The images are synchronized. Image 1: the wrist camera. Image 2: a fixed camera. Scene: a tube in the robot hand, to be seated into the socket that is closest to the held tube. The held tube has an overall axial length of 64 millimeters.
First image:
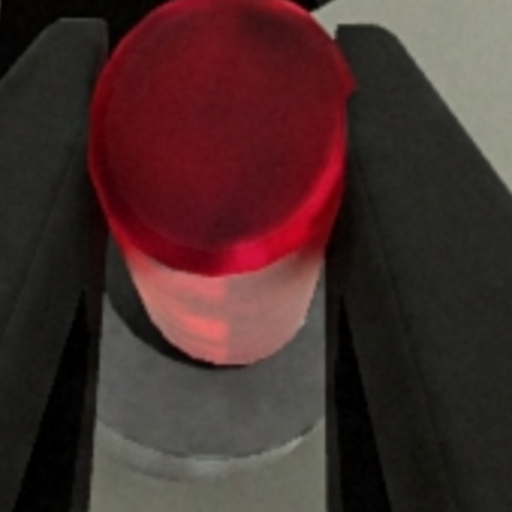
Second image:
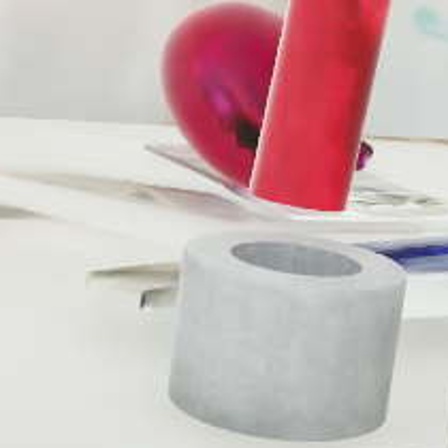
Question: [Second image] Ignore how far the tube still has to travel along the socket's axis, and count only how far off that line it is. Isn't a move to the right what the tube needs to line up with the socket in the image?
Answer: Yes
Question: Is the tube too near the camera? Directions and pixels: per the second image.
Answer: No
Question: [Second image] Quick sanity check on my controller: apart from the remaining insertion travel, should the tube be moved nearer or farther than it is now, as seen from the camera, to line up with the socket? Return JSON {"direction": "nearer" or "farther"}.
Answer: {"direction": "nearer"}
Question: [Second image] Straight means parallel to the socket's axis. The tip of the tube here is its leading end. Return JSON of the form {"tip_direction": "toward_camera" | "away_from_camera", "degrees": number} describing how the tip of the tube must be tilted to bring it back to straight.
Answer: {"tip_direction": "away_from_camera", "degrees": 4}
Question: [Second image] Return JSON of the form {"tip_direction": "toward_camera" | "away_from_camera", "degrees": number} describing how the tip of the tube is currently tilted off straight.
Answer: {"tip_direction": "toward_camera", "degrees": 4}
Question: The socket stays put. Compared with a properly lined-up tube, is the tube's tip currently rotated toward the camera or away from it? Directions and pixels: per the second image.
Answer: The tip is rotated 4° toward the camera.
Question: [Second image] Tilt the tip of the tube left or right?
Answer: Right
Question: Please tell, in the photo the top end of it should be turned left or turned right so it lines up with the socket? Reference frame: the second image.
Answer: left
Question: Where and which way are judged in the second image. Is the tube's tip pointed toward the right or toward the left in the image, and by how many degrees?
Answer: Toward the left, 7°
